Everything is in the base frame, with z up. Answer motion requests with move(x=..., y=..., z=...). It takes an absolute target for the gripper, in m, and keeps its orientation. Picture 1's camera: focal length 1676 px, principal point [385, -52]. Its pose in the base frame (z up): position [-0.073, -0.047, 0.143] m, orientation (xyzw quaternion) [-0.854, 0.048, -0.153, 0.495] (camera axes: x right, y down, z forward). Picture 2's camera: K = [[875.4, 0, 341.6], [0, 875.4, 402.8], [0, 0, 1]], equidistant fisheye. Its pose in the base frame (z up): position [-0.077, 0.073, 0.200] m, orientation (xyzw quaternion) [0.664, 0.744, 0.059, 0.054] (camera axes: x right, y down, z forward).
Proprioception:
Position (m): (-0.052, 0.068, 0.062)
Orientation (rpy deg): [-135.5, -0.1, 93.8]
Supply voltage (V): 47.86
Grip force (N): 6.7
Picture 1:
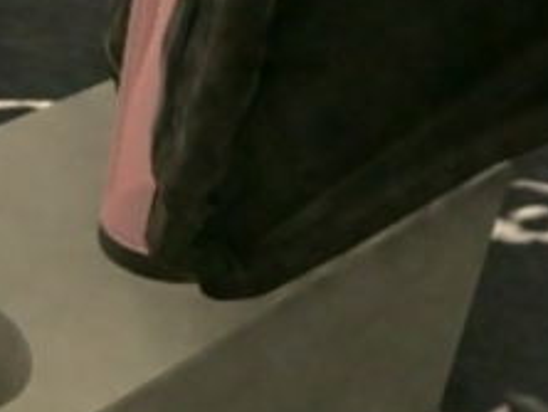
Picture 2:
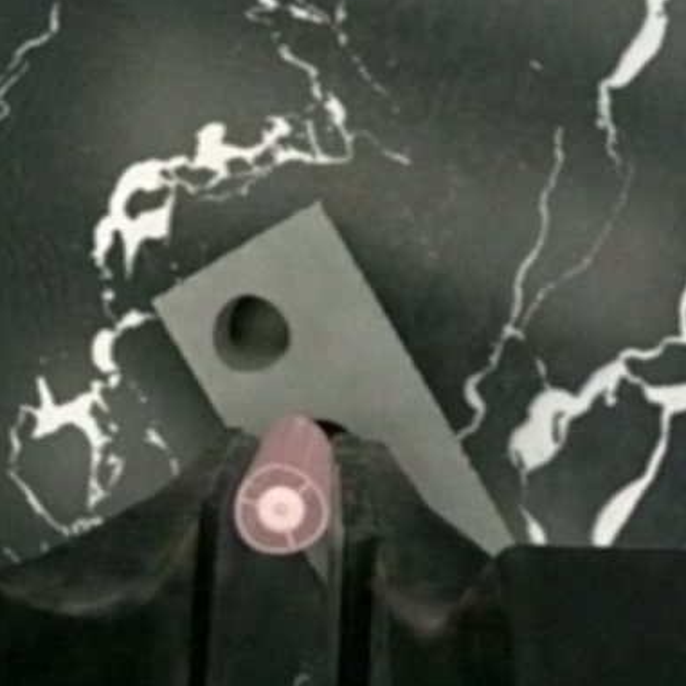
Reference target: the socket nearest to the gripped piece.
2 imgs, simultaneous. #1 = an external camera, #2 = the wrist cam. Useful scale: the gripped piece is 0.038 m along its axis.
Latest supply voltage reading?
47.86 V
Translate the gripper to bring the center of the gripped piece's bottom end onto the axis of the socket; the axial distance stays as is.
move(x=-0.050, y=0.073, z=0.062)
